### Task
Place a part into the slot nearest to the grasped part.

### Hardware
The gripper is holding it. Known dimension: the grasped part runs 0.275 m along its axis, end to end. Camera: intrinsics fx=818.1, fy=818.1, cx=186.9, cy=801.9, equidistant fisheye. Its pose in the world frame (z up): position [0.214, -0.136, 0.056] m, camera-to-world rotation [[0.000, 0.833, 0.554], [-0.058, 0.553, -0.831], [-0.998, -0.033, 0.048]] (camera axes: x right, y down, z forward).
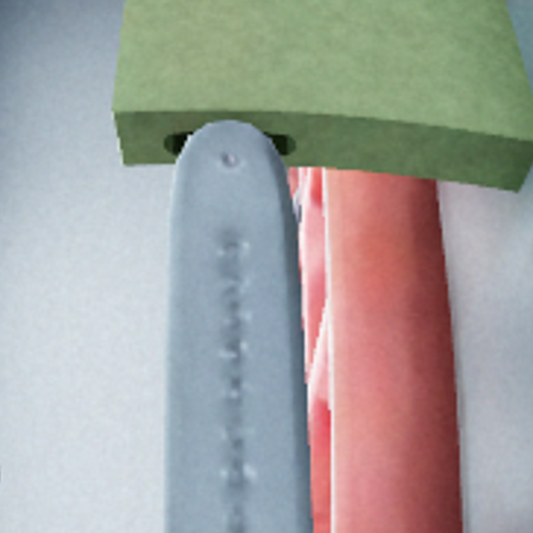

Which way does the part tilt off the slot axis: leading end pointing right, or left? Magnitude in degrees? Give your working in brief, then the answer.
Leading end at (229, 124)
50 mm back along its center line: (234, 354)
If it were straight, that would be at (225, 355)
The difference has a component of 9.0 px right
At about 6.82 px/mm, that's 9.0 / 6.82 = 1.3 mm
Its back end leans asin(1.3 / 50) = 1° that way, so its leading end points left
Answer: Left, 1°
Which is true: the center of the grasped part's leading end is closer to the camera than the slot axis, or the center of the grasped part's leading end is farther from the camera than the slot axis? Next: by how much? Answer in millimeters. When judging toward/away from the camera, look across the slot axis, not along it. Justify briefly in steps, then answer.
Leading end at (229, 124), slot at (229, 143)
Gap along the axis ≈ 5.7 mm
Pushed straight in, it lands at (229, 103)
Its miss has a component of 39.4 px closer to the camera
Scale that way ≈ 3.52 px/mm
Offset = 39.4 / 3.52 = 11.2 mm
Answer: Closer, 11.2 mm
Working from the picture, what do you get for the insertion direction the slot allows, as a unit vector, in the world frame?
[-0.86, -0.52, 0.00]
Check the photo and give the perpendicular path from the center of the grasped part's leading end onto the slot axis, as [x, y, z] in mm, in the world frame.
[5.8, -9.6, 0.0]
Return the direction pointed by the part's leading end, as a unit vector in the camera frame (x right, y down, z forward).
[0.00, -1.00, -0.03]
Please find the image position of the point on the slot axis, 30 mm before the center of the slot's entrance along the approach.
(228, 261)
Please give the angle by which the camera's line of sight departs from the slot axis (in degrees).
46°
